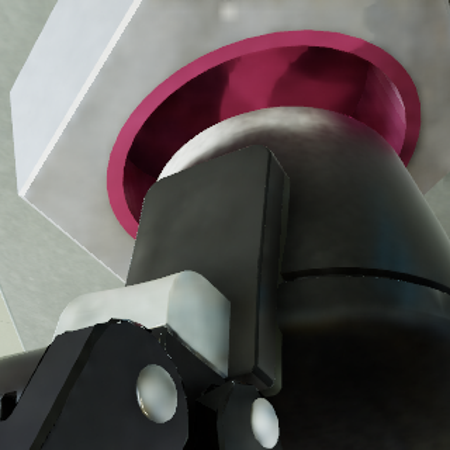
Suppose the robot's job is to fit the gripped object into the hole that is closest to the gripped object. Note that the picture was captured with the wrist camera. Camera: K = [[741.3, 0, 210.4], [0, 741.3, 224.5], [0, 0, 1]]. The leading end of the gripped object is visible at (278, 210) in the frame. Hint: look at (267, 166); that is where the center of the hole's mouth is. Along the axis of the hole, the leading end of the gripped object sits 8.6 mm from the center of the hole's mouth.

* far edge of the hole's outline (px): (296, 244)
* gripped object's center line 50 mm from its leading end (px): (319, 441)
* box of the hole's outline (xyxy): [123, 46, 405, 257]
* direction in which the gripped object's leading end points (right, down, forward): [-0.06, -0.70, 0.72]
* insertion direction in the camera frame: [-0.22, -0.75, 0.62]
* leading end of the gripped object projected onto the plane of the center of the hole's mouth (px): (266, 179)
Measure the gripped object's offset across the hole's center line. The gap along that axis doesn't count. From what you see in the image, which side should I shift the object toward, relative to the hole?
The right
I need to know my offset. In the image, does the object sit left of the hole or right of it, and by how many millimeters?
Left of it, 1.0 mm
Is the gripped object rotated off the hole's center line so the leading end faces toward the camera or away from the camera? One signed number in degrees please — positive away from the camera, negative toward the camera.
9
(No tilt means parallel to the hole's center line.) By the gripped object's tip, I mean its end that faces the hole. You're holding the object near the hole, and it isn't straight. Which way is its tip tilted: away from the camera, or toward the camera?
away
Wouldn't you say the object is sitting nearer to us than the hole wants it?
No
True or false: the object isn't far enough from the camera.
False
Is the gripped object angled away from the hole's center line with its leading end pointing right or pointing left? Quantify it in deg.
right, 7°
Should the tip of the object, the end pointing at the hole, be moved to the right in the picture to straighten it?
No
